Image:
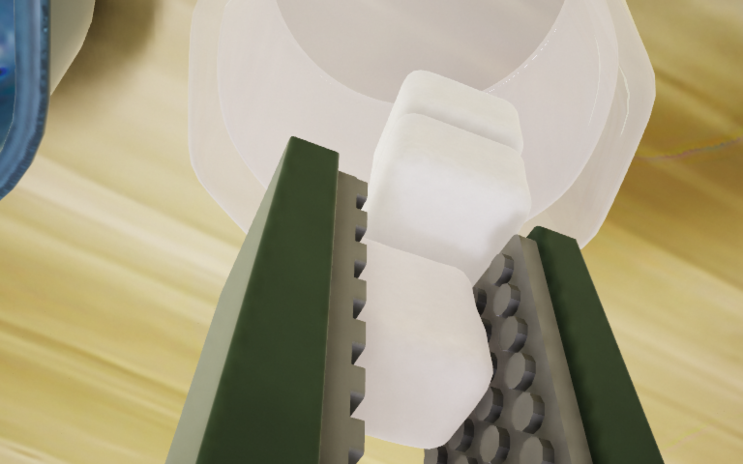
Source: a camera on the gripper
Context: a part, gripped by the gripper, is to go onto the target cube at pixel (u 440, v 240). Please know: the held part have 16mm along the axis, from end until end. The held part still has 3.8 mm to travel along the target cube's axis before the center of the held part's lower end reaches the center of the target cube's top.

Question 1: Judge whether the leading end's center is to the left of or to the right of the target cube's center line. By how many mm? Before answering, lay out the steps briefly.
Leading end at (381, 287), target cube at (440, 240)
Gap along the axis ≈ 3.8 mm
Pushed straight on, it lands at (383, 265)
Its miss has a component of 55.2 px to the left
Scale that way ≈ 9.16 px/mm
Offset = 55.2 / 9.16 = 6.0 mm
So: left, 6.0 mm
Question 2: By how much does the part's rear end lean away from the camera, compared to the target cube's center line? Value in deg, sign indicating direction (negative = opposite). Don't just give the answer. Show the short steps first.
Leading end at (381, 287)
10 mm back along its center line: (389, 352)
If it were straight, that would be at (376, 354)
The difference has a component of 1.8 px nearer to the camera
At about 7.56 px/mm, that's 1.8 / 7.56 = 0.2 mm
Its rear end leans asin(0.2 / 10) = 1° that way, so its leading end points further from the camera
So: -1
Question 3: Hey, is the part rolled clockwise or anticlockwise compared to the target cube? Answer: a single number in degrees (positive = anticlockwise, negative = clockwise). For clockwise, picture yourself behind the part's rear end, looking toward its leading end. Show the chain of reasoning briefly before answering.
Across its leading end, its midline runs from (313, 266) to (446, 307)
Matched to the target cube, that would run from (312, 269) to (448, 304)
So it's rolled about 3° clockwise
So: -3
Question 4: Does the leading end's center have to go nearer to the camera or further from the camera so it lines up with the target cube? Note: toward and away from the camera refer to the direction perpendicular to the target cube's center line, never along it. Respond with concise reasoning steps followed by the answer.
Leading end at (381, 287), target cube at (440, 240)
Gap along the axis ≈ 3.8 mm
Pushed straight on, it lands at (383, 265)
Its miss has a component of 26.9 px further from the camera
Scale that way ≈ 7.32 px/mm
Offset = 26.9 / 7.32 = 3.7 mm
So: nearer
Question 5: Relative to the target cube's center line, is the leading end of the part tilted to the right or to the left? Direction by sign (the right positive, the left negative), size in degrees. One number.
-7
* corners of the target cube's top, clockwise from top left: (401, 160), (536, 209), (473, 310), (351, 269)
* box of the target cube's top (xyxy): [351, 160, 536, 310]
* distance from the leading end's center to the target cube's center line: 7.1 mm
